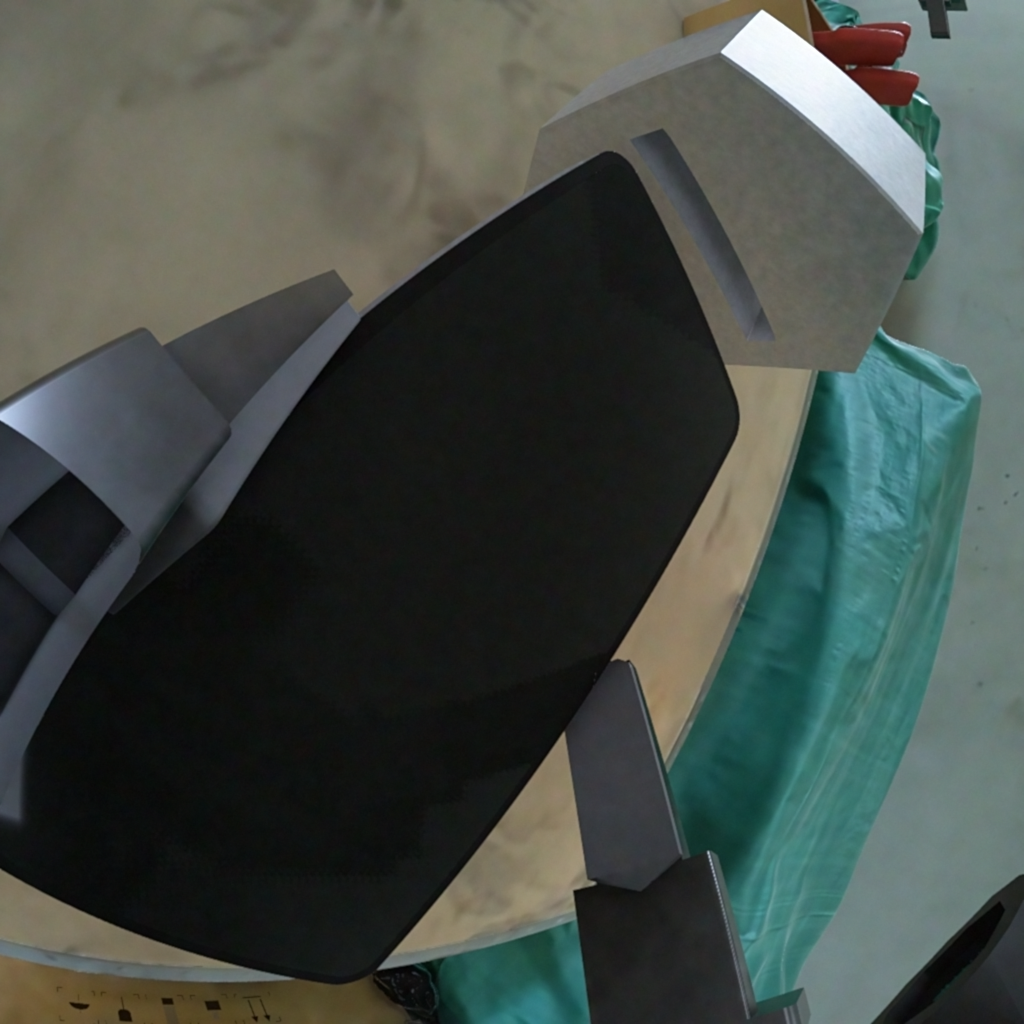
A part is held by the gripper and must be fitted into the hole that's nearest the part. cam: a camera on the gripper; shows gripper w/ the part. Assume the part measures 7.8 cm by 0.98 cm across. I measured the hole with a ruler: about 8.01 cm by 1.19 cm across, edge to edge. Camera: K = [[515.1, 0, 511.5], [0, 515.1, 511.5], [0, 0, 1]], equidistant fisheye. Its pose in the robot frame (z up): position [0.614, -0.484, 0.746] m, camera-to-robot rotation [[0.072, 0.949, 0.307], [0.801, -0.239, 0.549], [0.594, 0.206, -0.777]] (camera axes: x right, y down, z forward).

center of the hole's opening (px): (714, 246)
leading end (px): (678, 295)
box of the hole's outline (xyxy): [629, 127, 777, 341]
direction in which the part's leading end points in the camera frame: [0.57, -0.73, 0.38]
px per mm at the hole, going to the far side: 2.3
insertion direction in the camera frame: [0.51, -0.84, 0.17]
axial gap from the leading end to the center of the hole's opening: 35 mm
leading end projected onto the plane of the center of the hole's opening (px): (723, 215)

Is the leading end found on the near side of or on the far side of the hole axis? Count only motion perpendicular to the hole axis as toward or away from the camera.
near side

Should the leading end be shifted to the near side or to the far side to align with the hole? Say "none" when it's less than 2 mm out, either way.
far side

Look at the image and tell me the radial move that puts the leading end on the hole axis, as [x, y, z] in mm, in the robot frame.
[7.2, 7.2, -7.9]

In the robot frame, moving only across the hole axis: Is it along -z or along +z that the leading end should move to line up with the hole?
-z

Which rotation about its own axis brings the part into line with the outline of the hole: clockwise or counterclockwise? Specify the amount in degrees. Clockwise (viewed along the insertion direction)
1° clockwise

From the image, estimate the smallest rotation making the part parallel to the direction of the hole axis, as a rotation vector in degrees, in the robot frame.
[4, 4, 13]

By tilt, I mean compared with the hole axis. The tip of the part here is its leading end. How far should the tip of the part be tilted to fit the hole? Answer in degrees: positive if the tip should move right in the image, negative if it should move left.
-5°

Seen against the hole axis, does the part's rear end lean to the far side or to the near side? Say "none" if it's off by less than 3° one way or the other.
near side

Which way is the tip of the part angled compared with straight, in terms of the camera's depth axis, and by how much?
Away from the camera, 13°
